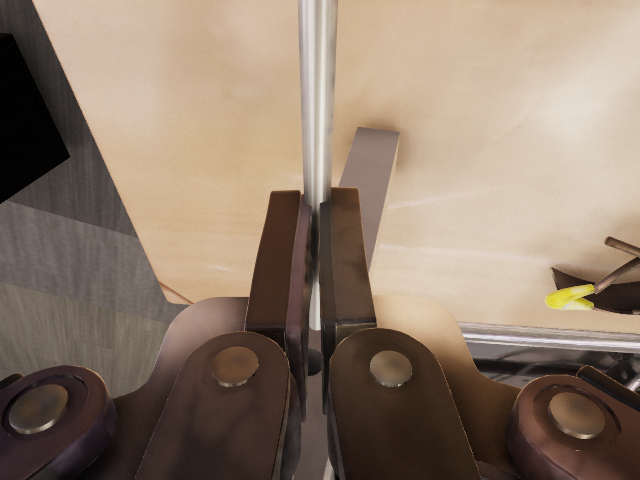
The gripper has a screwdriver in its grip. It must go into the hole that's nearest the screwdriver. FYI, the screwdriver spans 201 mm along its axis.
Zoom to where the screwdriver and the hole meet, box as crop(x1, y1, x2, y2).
crop(250, 260, 390, 400)
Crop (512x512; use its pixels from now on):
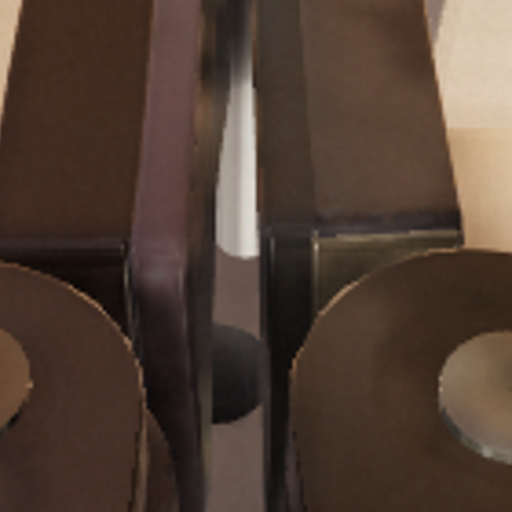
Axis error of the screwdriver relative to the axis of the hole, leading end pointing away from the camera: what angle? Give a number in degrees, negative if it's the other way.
-3.5
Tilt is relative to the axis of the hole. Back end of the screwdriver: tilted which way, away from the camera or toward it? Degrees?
Away from the camera, 3.5°
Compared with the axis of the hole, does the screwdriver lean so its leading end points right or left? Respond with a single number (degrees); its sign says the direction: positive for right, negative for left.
-0.6
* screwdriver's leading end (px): (245, 233)
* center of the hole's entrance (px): (215, 372)
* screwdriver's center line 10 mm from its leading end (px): (242, 140)
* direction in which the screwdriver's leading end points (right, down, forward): [0.02, 0.70, 0.71]
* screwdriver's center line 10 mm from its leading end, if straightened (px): (241, 148)
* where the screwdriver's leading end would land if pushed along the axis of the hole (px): (253, 370)
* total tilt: 3.5°
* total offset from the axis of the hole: 3 mm
